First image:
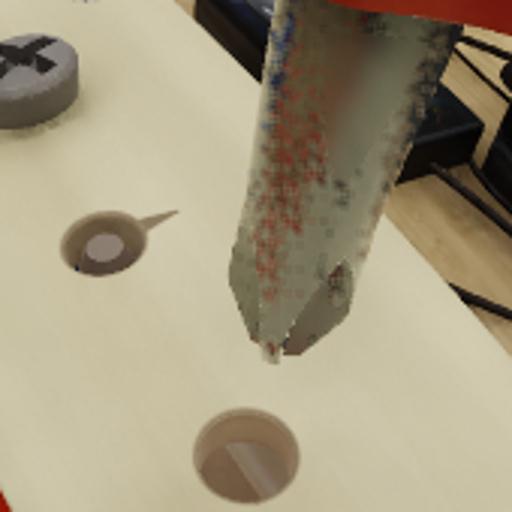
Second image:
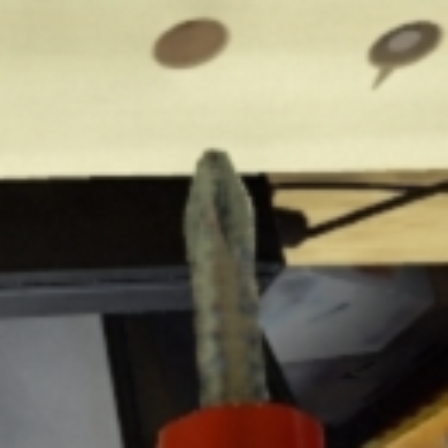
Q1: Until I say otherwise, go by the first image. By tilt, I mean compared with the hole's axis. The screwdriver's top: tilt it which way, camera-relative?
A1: Away from the camera.
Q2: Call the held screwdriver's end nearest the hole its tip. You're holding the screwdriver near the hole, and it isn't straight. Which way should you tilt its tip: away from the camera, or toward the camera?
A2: toward
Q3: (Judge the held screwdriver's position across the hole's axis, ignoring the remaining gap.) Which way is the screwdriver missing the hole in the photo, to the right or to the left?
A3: It's missing it to the right.
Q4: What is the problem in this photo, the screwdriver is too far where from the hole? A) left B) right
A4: B
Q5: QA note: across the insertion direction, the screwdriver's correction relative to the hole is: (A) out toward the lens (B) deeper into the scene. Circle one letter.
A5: A
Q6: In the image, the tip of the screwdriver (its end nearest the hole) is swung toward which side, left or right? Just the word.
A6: left
